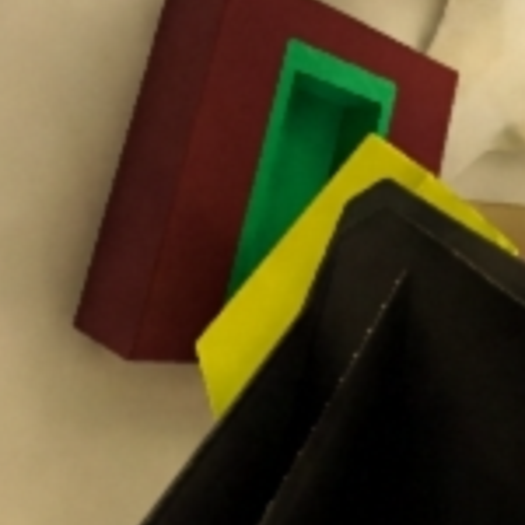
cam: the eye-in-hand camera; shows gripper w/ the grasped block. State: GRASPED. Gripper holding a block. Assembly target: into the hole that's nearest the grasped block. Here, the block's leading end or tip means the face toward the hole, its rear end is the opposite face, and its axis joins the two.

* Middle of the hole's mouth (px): [317, 193]
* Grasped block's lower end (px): [332, 266]
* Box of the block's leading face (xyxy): [192, 130, 452, 394]
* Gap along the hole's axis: 25.0 mm
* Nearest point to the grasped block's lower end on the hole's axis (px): [377, 200]
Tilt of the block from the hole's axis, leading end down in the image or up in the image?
Up
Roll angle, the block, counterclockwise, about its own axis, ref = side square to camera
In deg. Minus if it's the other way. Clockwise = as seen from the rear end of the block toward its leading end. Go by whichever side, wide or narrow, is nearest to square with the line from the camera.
17
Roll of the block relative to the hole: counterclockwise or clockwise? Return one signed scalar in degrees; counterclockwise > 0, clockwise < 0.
-19
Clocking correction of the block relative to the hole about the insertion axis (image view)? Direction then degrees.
CCW 19 deg
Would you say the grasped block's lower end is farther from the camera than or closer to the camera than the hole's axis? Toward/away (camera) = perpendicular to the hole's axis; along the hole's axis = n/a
Closer
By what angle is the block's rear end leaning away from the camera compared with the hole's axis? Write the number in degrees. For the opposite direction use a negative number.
-13
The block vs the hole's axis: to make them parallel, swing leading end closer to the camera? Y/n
Yes
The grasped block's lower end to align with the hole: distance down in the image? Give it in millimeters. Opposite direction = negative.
-17.0
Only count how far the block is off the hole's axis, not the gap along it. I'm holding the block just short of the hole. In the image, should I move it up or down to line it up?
up
